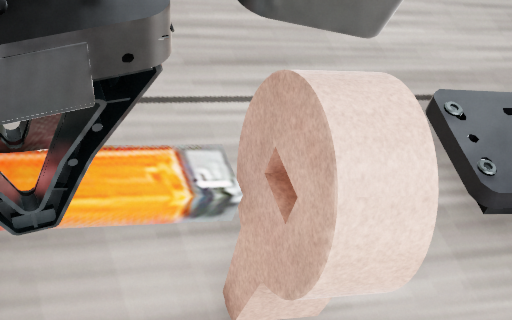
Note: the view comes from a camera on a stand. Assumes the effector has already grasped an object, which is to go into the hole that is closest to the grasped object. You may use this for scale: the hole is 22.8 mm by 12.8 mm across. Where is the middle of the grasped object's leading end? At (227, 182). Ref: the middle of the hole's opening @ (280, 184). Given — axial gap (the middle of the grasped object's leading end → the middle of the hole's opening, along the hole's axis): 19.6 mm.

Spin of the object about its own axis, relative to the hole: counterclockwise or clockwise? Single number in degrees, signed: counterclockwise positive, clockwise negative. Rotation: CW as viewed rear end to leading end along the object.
0

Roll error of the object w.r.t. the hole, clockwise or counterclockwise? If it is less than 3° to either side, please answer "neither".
neither

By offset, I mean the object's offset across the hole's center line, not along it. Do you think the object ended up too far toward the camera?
Yes

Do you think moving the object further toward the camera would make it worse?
Yes

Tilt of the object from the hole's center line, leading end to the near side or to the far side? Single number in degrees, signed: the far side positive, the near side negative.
1

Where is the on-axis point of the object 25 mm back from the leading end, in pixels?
(152, 184)

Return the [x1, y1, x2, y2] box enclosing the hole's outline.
[264, 146, 297, 224]

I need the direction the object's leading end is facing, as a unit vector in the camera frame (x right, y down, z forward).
[0.90, -0.01, 0.43]

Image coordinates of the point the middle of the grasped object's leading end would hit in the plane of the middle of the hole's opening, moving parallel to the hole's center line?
(282, 180)

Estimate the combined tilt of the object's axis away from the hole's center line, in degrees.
1
